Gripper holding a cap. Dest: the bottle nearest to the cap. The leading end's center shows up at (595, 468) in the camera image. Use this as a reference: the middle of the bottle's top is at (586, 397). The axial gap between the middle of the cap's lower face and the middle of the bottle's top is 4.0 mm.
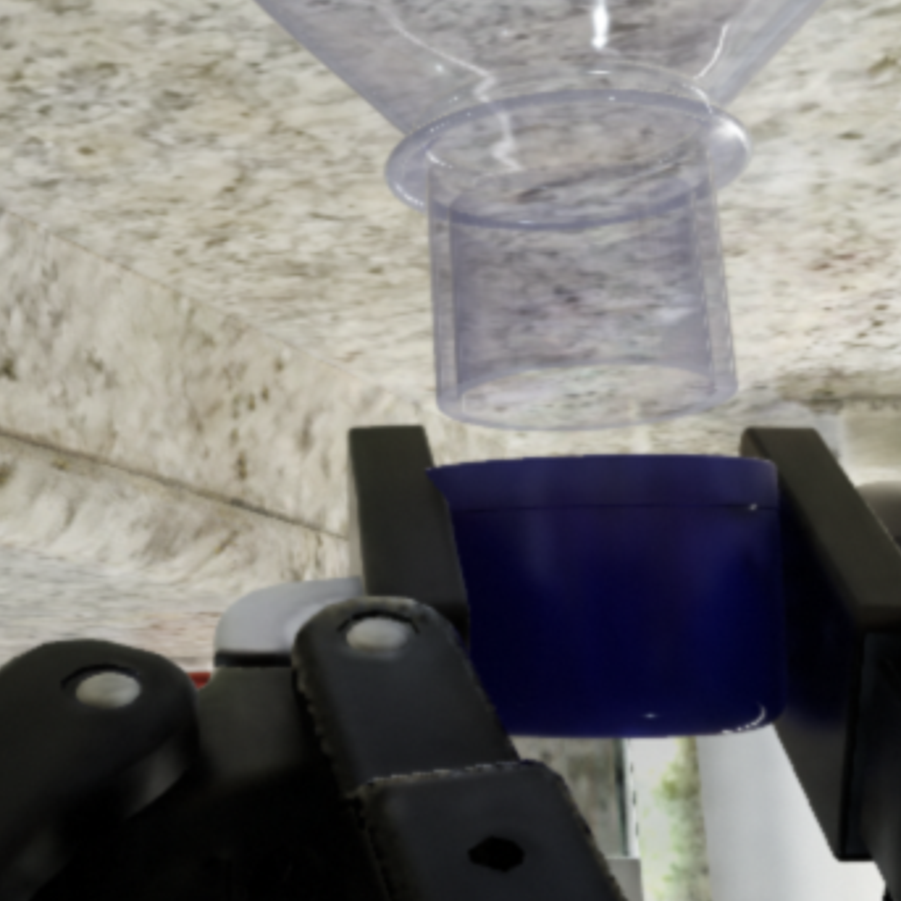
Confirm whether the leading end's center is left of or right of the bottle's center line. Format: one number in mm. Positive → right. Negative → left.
+0.3
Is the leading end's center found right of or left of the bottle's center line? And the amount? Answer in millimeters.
0.3 mm right
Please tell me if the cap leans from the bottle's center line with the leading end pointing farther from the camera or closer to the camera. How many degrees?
7° closer
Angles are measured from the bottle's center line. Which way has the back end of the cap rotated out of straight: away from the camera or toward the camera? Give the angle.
Away from the camera, 7°
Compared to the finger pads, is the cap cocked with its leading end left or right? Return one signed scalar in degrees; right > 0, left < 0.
0
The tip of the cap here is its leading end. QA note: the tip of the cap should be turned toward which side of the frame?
Left
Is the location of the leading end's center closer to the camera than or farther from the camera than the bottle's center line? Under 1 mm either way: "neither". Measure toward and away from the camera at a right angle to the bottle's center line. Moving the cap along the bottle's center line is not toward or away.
Farther
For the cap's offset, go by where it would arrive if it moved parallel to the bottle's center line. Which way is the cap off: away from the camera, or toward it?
away
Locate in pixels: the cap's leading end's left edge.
(419, 472)
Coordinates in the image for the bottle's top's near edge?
(582, 359)
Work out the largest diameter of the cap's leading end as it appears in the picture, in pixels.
356
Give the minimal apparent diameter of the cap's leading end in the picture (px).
26
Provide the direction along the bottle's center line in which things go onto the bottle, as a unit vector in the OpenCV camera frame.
[-0.03, -0.93, 0.37]
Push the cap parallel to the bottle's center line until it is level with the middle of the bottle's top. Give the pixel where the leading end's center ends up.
(591, 424)
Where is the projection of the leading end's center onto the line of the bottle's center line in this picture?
(589, 444)
